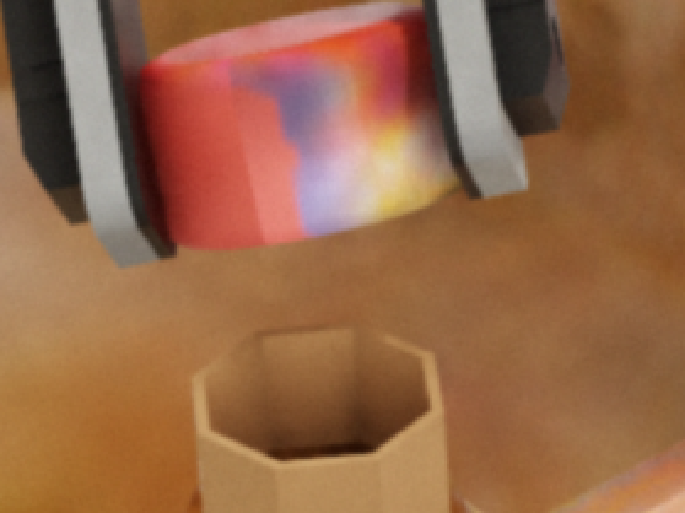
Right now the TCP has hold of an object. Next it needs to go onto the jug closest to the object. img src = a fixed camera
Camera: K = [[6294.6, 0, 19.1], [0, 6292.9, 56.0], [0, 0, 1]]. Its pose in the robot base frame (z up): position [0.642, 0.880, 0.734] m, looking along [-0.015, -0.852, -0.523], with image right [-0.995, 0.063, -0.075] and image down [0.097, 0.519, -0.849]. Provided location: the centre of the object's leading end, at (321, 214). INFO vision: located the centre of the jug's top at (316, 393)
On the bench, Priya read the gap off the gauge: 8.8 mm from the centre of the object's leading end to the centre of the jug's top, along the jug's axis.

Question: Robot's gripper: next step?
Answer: Swing the object's tail end 9 degrees to the right and 25 degrees toward the viewer, pivoting on its lower end. Move the object 2 mm to the left and 24 mm toward the viewer. Then slide it straight on.
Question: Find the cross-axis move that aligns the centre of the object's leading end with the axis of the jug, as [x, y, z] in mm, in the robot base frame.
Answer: [3.5, 23.7, 0.0]
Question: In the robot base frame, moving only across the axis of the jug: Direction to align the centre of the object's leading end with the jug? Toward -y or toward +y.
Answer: +y
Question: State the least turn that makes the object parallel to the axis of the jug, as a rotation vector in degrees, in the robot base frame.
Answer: [-25, -7, 0]
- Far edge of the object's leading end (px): (329, 190)
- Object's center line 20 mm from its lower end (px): (285, 49)
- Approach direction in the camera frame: [0.08, 0.85, 0.52]
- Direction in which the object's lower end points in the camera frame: [0.22, 0.97, 0.11]
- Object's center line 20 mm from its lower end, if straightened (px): (312, 69)
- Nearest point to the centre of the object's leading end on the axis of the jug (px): (312, 329)
